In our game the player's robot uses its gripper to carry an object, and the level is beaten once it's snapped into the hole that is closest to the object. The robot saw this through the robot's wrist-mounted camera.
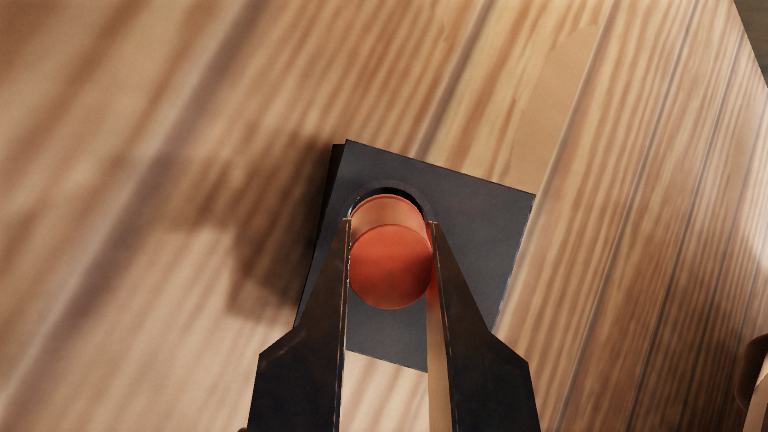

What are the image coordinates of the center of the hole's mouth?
(386, 228)

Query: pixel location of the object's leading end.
(385, 232)

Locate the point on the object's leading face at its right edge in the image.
(425, 232)

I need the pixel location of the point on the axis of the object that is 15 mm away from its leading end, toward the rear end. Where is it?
(388, 253)

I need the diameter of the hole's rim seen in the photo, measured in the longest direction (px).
84

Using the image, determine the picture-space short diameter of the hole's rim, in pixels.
83

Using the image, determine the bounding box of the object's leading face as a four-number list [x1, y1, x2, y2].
[346, 193, 424, 269]

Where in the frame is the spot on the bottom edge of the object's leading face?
(385, 270)

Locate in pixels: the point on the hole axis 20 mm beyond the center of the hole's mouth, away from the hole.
(387, 238)

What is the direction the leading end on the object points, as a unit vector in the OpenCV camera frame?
[-0.03, -0.24, 0.97]

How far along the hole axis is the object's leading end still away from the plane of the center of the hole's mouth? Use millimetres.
Unclear from nearly end-on: probably 6 to 20 mm. A side view would settle it.

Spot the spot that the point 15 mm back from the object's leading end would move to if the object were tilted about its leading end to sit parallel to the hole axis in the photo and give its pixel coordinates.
(386, 240)

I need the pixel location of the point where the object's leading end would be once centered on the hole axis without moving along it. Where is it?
(387, 232)

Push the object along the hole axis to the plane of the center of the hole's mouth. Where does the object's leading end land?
(385, 228)

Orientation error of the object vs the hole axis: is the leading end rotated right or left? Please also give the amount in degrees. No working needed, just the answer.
2° left

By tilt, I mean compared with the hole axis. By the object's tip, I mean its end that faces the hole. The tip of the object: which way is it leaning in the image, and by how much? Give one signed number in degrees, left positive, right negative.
2°

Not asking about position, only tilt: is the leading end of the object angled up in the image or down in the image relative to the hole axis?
Up

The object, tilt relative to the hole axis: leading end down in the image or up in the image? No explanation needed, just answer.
Up
